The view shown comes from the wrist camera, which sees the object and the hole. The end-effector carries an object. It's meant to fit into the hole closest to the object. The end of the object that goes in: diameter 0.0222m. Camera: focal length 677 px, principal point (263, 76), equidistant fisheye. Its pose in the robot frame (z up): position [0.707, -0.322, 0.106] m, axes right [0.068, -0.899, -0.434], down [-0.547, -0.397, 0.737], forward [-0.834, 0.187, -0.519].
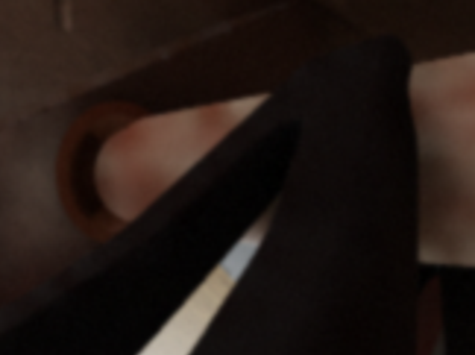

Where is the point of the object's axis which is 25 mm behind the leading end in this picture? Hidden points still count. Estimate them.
(200, 172)
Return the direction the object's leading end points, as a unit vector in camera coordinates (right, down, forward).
[-0.61, 0.13, 0.78]
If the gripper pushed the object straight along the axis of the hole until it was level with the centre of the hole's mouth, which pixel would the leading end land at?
(128, 174)
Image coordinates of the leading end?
(135, 174)
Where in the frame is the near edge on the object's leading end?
(92, 174)
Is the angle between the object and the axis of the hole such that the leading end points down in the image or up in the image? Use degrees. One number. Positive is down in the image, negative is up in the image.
0.1
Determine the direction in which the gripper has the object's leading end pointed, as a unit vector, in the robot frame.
[-0.77, 0.64, -0.05]
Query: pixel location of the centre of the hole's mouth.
(121, 173)
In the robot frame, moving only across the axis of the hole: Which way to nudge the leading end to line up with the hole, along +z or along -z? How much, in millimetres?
1.0 mm +z
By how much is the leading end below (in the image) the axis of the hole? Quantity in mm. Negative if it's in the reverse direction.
0.2
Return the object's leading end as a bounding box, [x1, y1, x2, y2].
[92, 127, 175, 220]
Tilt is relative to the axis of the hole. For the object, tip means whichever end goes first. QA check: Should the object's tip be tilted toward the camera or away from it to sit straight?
The tip should be tilted 4.4° toward the camera.
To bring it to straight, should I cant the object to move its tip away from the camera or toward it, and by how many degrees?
Tip toward the camera, 4.4°
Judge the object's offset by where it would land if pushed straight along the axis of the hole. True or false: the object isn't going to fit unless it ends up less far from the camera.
True
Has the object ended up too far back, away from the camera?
Yes
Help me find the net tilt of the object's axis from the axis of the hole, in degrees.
4.4
